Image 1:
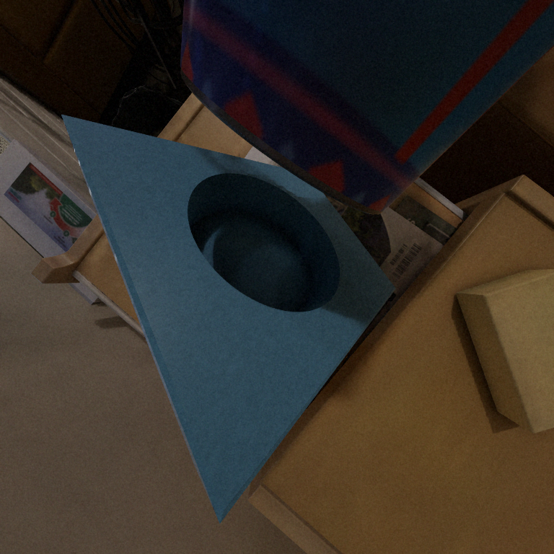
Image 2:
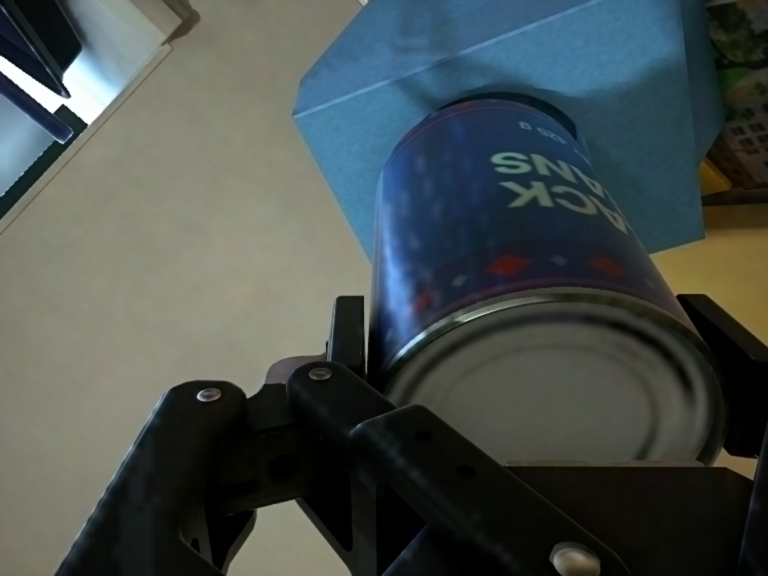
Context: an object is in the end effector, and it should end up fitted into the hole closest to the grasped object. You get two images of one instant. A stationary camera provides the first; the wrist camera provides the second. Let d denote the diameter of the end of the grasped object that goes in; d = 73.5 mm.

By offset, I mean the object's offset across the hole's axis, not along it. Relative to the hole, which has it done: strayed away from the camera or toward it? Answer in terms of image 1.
away

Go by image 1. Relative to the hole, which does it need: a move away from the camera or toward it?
toward

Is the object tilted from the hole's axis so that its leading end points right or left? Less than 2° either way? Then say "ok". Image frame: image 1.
Right

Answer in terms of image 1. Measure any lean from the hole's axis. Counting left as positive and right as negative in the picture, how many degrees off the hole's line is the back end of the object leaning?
5°

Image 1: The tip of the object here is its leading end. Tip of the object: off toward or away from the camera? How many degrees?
Toward, 7°

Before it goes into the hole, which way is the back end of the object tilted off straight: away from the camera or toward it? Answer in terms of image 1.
The back end is tilted 7° away from the camera.
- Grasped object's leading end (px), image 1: (298, 149)
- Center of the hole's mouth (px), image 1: (279, 232)
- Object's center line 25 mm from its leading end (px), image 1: (350, 43)
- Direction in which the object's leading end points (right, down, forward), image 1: [-0.46, 0.60, 0.66]
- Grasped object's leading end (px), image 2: (481, 203)
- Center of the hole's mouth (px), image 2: (489, 185)
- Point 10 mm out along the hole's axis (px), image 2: (492, 200)
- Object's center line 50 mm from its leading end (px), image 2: (501, 280)
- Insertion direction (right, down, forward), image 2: [0.01, -0.66, 0.75]
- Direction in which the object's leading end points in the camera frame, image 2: [0.01, -0.55, 0.84]
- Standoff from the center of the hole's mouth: 29 mm
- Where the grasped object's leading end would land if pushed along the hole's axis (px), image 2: (473, 159)
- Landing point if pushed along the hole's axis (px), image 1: (262, 211)
